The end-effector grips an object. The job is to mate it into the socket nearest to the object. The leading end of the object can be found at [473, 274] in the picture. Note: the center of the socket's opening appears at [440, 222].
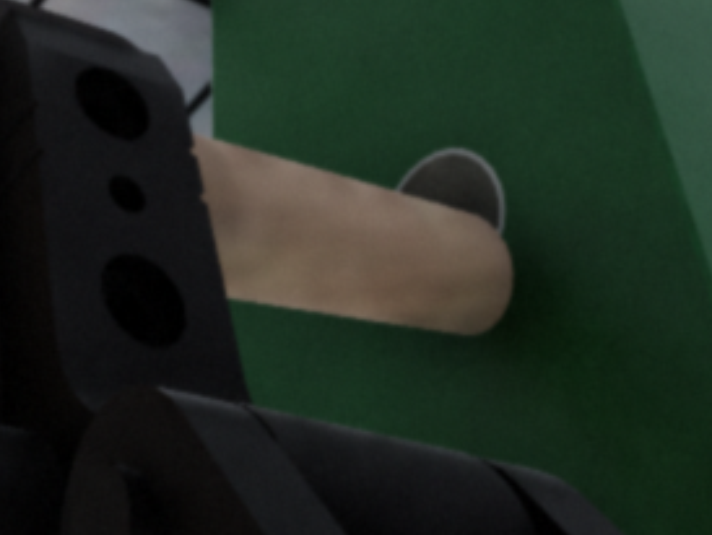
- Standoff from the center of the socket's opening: 2.8 mm
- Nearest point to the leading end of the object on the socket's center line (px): [422, 213]
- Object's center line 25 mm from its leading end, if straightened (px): [296, 175]
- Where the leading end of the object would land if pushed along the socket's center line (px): [492, 284]

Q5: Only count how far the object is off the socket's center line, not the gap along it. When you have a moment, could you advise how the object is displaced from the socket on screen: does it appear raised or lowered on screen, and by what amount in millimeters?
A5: Lowered, 3.1 mm

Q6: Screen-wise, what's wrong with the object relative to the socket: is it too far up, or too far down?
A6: It's too far down on the screen.

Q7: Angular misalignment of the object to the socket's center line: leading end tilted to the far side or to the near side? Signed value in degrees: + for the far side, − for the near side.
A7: 4.6

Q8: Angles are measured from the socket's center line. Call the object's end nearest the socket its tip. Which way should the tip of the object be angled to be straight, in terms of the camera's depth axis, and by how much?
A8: Toward the camera, 4.6°

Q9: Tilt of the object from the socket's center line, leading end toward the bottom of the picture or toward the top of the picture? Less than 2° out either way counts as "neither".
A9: Up

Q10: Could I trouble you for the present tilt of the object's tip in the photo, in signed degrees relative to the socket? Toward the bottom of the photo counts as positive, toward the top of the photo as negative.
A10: -12.2°

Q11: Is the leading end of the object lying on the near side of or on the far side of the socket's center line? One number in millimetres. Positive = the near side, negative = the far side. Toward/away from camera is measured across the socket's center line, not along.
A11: 10.9

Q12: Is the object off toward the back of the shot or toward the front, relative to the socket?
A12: Toward the front
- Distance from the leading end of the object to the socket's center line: 11.4 mm
